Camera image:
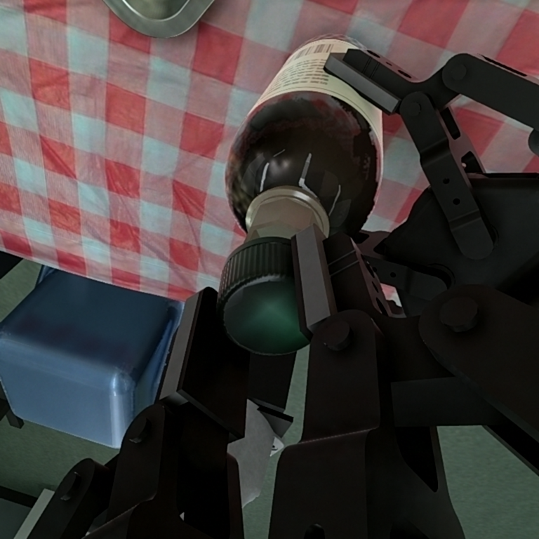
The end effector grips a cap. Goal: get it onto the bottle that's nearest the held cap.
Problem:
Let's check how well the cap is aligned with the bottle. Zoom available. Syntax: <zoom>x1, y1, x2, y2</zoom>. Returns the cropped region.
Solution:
<zoom>180, 200, 330, 350</zoom>
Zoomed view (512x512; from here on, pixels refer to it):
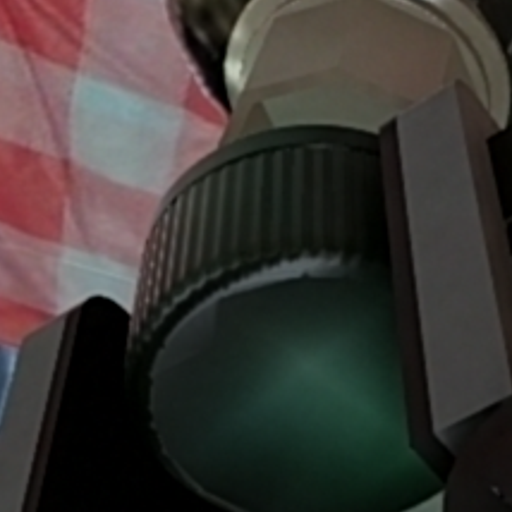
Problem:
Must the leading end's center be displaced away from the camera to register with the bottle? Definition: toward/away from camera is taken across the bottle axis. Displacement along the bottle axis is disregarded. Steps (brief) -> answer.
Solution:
Leading end at (314, 270), bottle at (336, 180)
Gap along the axis ≈ 11.6 mm
Pushed straight on, it lands at (340, 190)
Its miss has a component of 8.6 px away from the camera
Scale that way ≈ 8.52 px/mm
Offset = 8.6 / 8.52 = 1.0 mm
=> No
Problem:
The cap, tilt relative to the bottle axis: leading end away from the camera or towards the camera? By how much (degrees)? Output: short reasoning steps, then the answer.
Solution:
Leading end at (314, 270)
10 mm back along its center line: (314, 344)
If it were straight, that would be at (289, 348)
The difference has a component of 9.6 px towards the camera
At about 8.81 px/mm, that's 9.6 / 8.81 = 1.1 mm
Its rear end leans asin(1.1 / 10) = 6° that way, so its leading end points away from the camera
=> 6 degrees away
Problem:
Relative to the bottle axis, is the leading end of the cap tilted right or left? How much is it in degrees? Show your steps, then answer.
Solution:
Leading end at (314, 270)
10 mm back along its center line: (314, 344)
If it were straight, that would be at (289, 348)
The difference has a component of 22.2 px right
At about 12.4 px/mm, that's 22.2 / 12.4 = 1.8 mm
Its rear end leans asin(1.8 / 10) = 10° that way, so its leading end points left
=> 10 degrees left
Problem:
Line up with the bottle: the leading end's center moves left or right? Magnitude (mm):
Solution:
0.6 mm left
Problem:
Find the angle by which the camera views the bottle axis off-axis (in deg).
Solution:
38
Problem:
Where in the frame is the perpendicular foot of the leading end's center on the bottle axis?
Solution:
(310, 259)
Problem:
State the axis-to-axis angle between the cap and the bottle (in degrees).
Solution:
12
